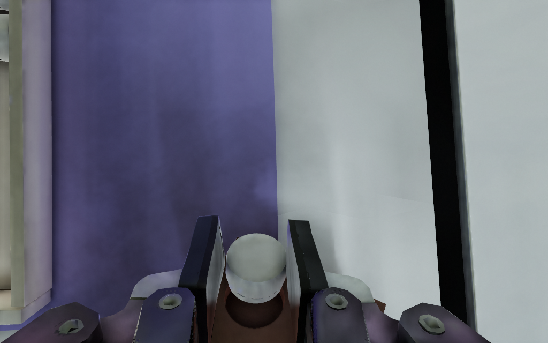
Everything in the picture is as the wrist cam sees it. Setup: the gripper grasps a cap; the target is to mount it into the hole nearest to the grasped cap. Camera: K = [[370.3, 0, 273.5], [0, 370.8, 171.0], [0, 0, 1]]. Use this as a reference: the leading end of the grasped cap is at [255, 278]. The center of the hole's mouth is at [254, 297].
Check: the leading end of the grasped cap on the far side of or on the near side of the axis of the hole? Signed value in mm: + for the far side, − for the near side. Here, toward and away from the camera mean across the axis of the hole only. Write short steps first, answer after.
Leading end at [255, 278], hole at [254, 297]
Gap along the axis ≈ 8.2 mm
Pushed straight in, it lands at [255, 288]
Its miss has a component of 9.3 px to the far side
Scale that way ≈ 2.49 px/mm
Offset = 9.3 / 2.49 = 3.7 mm
Answer: 3.7
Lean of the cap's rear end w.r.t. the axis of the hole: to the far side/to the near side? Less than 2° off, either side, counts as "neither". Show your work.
Leading end at [255, 278]
10 mm back along its center line: [256, 262]
If it were straight, that would be at [256, 265]
The difference has a component of 3.5 px to the far side
At about 2.56 px/mm, that's 3.5 / 2.56 = 1.4 mm
Its rear end leans asin(1.4 / 10) = 8° that way, so its leading end points to the near side
Answer: Far side
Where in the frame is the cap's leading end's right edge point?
[283, 279]
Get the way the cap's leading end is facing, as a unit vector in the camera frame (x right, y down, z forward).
[-0.07, 0.77, 0.64]
